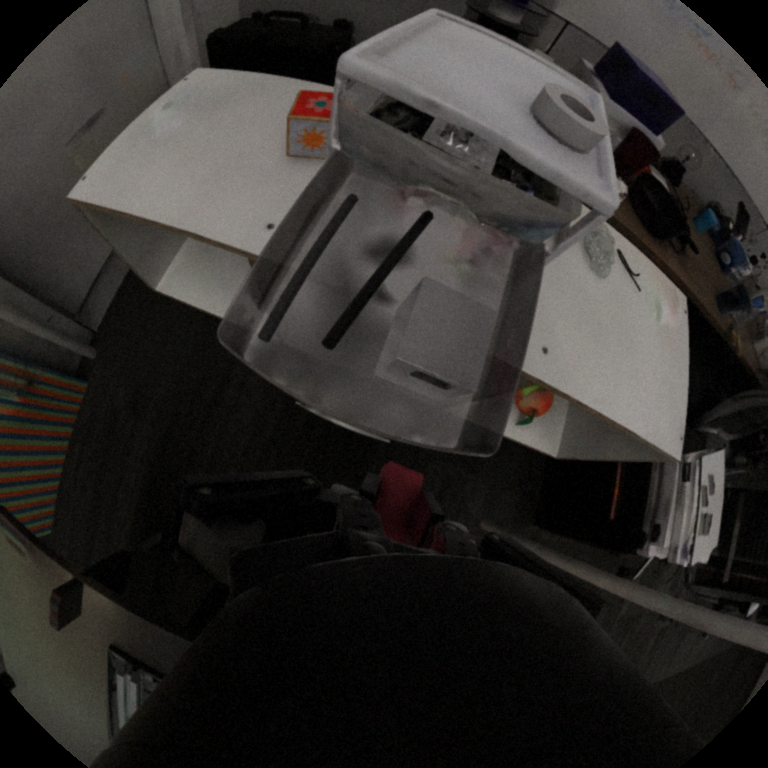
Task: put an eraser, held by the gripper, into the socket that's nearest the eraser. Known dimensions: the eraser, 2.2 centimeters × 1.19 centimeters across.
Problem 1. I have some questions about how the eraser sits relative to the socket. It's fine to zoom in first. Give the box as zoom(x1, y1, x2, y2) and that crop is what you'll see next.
zoom(320, 340, 540, 560)
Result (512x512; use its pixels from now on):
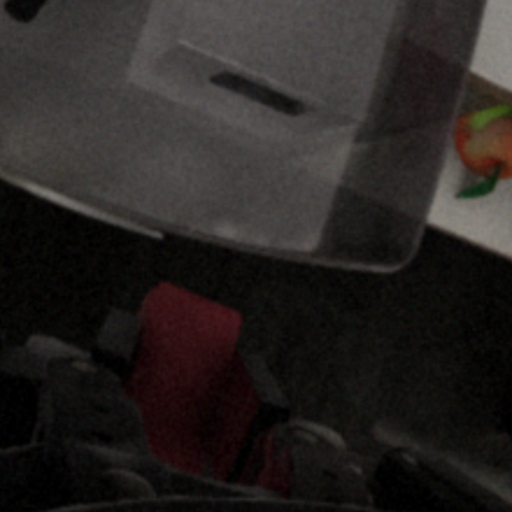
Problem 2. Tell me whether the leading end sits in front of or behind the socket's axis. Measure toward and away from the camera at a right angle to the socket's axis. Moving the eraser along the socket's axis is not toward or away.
Behind
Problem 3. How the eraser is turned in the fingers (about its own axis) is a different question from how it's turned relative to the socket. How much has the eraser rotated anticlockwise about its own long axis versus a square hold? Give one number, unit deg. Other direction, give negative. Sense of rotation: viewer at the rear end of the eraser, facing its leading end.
-10
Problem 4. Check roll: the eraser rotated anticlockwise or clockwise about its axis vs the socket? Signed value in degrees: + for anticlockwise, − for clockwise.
2
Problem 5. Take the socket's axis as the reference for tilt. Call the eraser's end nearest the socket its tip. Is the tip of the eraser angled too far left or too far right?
Too far left
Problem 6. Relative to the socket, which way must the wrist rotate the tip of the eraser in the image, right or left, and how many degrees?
Right, 3 degrees
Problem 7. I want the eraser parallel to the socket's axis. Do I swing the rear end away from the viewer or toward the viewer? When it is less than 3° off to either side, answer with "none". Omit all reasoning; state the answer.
Away
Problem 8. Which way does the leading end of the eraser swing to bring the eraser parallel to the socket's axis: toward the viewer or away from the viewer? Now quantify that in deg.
26° toward
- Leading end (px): (194, 302)
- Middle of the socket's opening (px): (262, 95)
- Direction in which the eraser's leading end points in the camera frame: [0.28, -0.74, 0.62]
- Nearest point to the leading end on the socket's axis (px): (193, 302)
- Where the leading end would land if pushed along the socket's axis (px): (260, 103)
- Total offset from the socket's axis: 8 mm
